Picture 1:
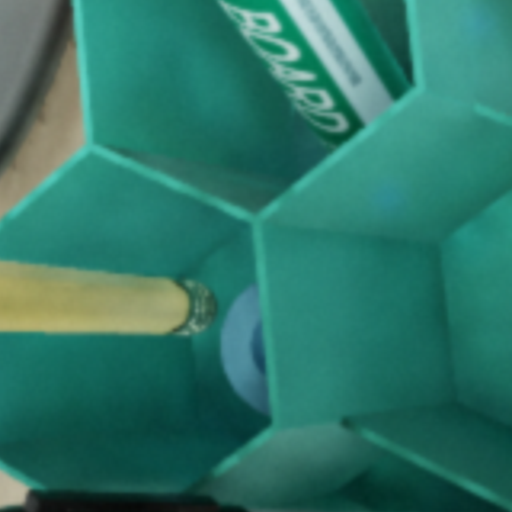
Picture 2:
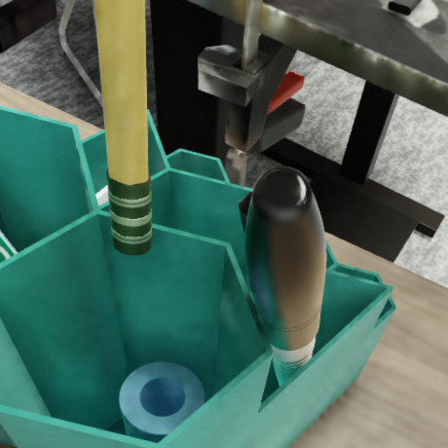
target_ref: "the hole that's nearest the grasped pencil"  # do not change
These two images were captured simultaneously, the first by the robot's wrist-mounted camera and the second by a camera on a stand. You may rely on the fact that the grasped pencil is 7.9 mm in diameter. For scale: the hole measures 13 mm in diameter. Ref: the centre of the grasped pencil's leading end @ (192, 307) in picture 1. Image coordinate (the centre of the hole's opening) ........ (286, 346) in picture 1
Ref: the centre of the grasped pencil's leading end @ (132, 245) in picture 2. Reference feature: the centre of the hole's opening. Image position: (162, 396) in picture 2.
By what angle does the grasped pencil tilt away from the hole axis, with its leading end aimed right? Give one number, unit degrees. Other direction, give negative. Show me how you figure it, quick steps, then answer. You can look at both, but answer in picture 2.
Leading end at (132, 245)
30 mm back along its center line: (123, 77)
If it were straight, that would be at (112, 91)
The difference has a component of 13.3 px right
At about 6.65 px/mm, that's 13.3 / 6.65 = 2.0 mm
Its back end leans asin(2.0 / 30) = 4° that way, so its leading end points left
So: -4
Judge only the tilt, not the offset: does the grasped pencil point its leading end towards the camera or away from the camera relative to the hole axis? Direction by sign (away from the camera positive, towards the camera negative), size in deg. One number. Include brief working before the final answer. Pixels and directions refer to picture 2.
If it were straight, the grasped pencil would be seen about 47° from end-on
It's seen about 55° from end-on
Its back end leans 55 - 47 = 8° away from the camera, so its leading end points towards the camera
So: -8
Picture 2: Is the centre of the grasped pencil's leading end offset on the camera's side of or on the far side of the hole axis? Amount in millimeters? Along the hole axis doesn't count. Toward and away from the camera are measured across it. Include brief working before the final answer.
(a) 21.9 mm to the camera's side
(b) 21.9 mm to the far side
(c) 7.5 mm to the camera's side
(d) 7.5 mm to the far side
Picture 2: leading end at (132, 245), hole at (162, 396)
Picture 1: leading end at (192, 307), hole at (286, 346)
Let g be the gap along the axis, d the offset away from picture 2's camera, and s the offset to the right in picture 2
s ≈ -3.0 mm
In picture 2 it looks 31.5 mm out along the axis: 0.51 g + 0.86 d + 0.02 s = 31.5
In picture 1 it looks 13.2 mm out along the axis: 0.37 g - 0.83 d - 0.41 s = 13.2
Solving: g = 49.2 mm, d = 7.5 mm
So: d
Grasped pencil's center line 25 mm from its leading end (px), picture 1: (140, 304)
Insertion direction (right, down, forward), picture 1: [0.55, 0.04, 0.83]
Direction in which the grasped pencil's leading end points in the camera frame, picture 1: [0.41, 0.05, 0.91]
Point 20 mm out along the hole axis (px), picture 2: (158, 356)
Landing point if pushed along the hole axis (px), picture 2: (149, 376)
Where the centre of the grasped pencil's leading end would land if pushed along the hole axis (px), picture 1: (315, 309)
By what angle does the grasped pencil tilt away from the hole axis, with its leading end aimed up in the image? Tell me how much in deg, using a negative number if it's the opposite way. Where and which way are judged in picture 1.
0
